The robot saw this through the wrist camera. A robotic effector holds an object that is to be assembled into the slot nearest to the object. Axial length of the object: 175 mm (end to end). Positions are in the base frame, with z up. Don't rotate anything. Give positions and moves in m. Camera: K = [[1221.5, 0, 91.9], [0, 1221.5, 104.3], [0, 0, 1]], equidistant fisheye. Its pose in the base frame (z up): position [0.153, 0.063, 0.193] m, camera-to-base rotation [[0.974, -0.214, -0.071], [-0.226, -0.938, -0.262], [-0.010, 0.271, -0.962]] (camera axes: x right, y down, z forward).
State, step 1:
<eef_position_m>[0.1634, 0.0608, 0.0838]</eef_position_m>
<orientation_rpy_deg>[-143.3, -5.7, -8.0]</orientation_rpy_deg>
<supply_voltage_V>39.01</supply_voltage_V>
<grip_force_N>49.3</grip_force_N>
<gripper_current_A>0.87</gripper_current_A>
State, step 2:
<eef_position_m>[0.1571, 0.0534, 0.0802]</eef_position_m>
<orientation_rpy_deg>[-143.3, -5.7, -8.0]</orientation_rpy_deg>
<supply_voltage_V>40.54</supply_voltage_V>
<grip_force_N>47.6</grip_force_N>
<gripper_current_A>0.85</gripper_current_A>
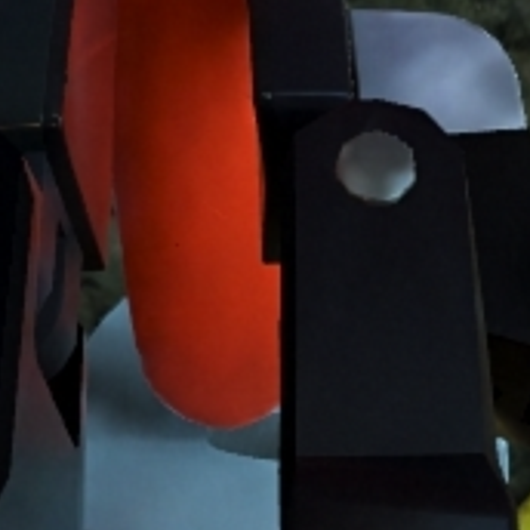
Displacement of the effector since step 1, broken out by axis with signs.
[-0.0063, -0.0074, -0.0036]

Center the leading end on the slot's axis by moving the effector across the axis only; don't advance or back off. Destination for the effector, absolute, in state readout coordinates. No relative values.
[0.1667, 0.0516, 0.0780]
